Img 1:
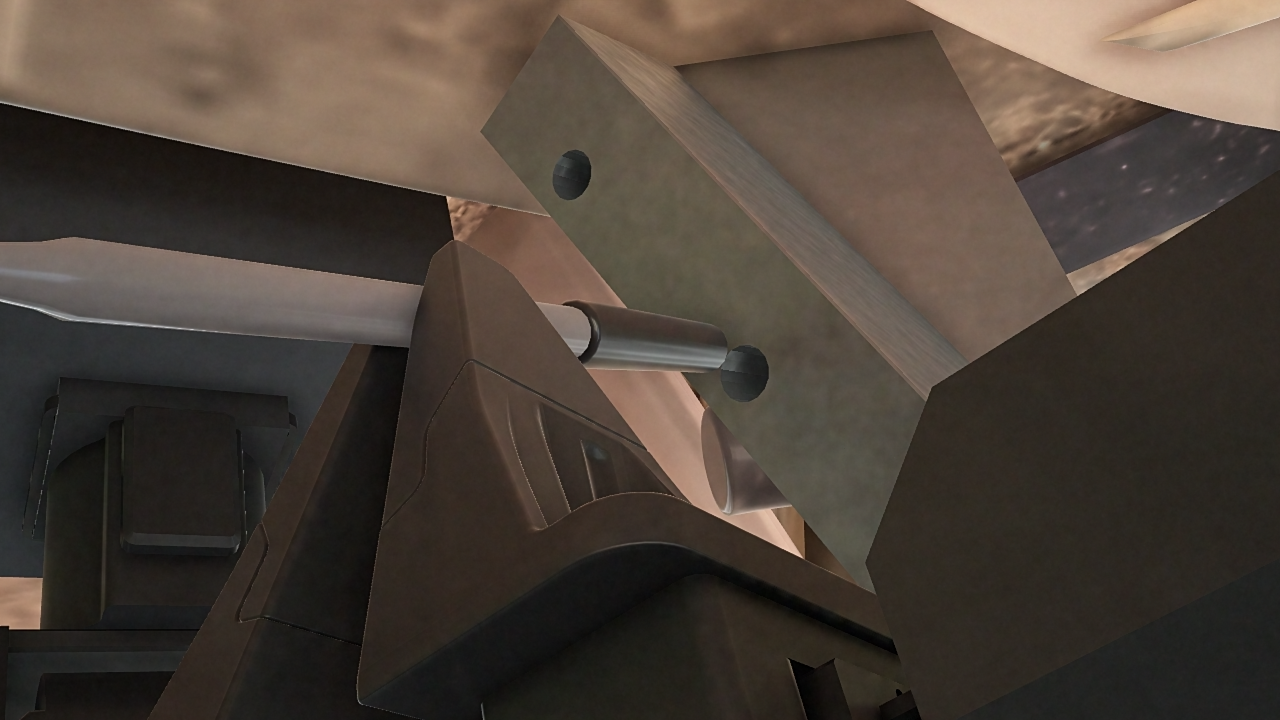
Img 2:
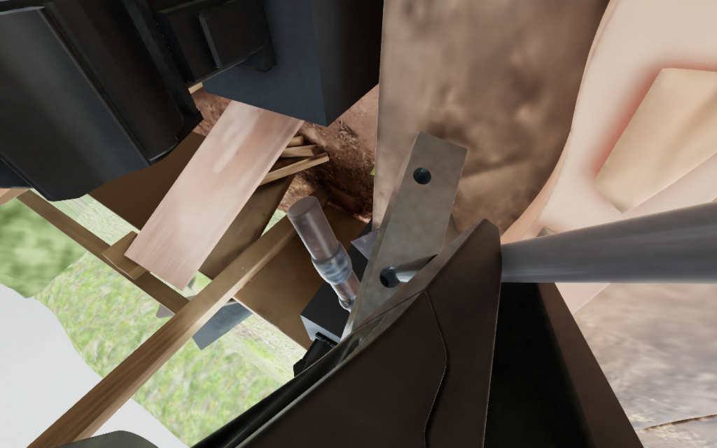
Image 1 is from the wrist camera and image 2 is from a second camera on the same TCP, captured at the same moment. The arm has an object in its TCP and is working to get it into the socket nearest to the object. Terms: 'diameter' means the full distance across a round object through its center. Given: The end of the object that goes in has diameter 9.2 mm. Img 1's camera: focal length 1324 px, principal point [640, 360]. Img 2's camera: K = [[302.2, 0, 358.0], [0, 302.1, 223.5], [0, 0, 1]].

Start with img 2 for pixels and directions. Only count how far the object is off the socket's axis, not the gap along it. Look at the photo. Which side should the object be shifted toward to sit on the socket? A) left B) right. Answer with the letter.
A
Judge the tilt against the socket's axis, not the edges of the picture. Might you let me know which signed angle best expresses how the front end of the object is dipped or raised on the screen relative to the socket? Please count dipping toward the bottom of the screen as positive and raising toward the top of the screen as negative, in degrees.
-8°
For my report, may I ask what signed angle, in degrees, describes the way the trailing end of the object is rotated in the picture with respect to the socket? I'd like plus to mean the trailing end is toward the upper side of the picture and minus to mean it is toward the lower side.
-8°
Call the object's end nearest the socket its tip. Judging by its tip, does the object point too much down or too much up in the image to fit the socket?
up
